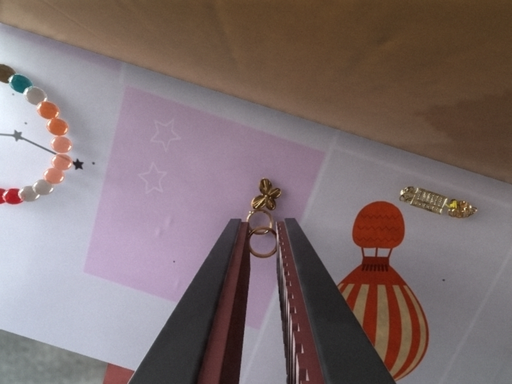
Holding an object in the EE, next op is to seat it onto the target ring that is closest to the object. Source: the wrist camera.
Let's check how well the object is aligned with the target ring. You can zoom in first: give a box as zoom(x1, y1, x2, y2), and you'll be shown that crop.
zoom(220, 190, 320, 290)
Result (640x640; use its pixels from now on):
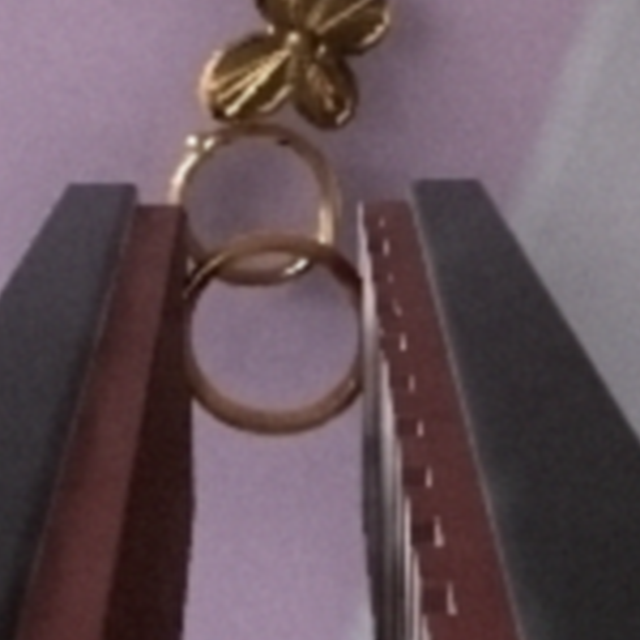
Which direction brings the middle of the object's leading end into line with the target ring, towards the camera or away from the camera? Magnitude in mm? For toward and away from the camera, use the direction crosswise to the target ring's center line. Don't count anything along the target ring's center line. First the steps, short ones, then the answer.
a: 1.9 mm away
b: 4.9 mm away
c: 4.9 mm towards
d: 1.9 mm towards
Leading end at [280, 324], target ring at [249, 206]
Gap along the axis ≈ 19.0 mm
Pushed straight on, it lands at [281, 233]
Its miss has a component of 24.9 px away from the camera
Scale that way ≈ 13.19 px/mm
Offset = 24.9 / 13.19 = 1.9 mm
Answer: d
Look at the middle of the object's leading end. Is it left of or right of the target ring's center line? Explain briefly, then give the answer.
Leading end at [280, 324], target ring at [249, 206]
Gap along the axis ≈ 19.0 mm
Pushed straight on, it lands at [281, 233]
Its miss has a component of 32.7 px right
Scale that way ≈ 13.63 px/mm
Offset = 32.7 / 13.63 = 2.4 mm
Answer: Right
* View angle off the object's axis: 20°
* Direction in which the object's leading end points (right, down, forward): [0.03, -0.15, 0.99]
